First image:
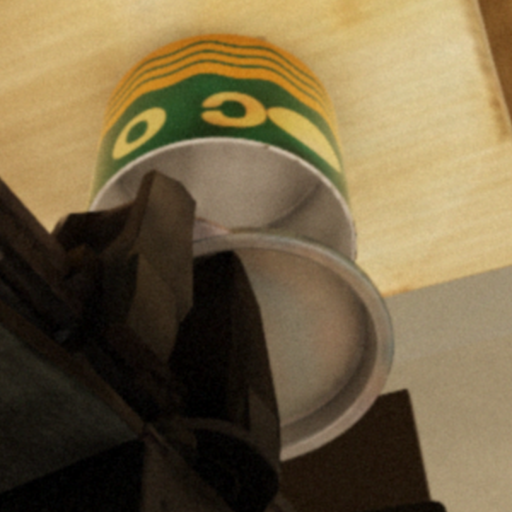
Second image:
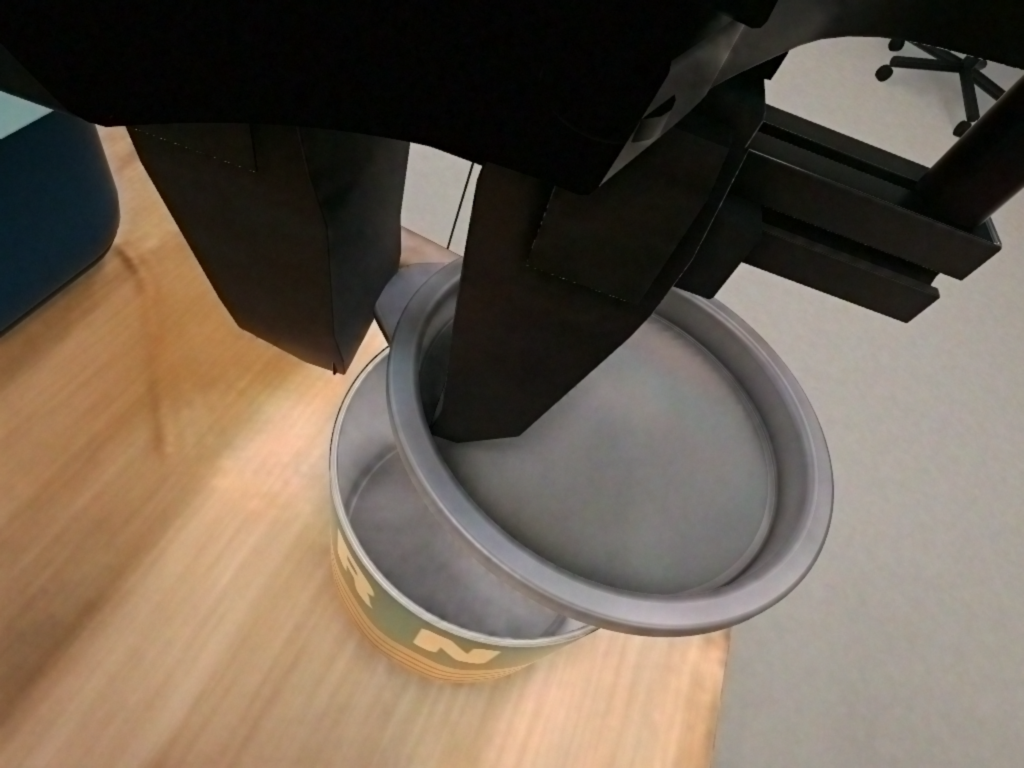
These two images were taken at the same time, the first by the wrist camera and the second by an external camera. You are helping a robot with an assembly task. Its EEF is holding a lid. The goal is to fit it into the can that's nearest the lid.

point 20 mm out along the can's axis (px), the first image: (217, 311)
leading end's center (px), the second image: (599, 423)
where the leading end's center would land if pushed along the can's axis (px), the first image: (235, 279)
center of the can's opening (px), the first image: (217, 253)
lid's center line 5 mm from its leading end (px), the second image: (612, 404)
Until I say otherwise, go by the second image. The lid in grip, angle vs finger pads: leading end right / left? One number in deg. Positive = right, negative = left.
1
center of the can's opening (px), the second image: (514, 455)
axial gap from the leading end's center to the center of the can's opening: 19.4 mm
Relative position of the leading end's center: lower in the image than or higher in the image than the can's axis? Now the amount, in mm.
lower, 2.7 mm
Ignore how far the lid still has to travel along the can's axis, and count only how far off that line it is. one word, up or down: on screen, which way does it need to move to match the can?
up
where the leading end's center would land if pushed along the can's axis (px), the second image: (560, 473)
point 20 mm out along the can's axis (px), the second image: (546, 399)
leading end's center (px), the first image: (236, 336)
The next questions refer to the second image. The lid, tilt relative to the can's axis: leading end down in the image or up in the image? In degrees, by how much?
down, 6°
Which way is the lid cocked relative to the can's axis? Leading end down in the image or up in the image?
down
